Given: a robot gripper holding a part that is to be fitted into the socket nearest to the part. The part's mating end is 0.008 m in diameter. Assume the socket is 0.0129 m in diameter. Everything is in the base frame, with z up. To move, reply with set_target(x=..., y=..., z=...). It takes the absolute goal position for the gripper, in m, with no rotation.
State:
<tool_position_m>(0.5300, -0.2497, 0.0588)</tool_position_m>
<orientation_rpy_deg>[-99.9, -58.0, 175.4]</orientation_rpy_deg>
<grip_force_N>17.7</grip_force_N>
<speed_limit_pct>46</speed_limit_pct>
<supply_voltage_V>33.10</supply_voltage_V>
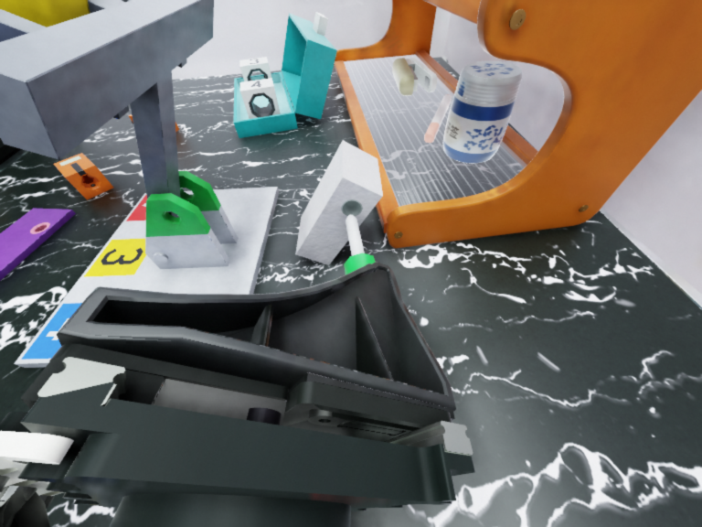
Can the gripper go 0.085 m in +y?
set_target(x=0.5300, y=-0.1647, z=0.0588)

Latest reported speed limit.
46%
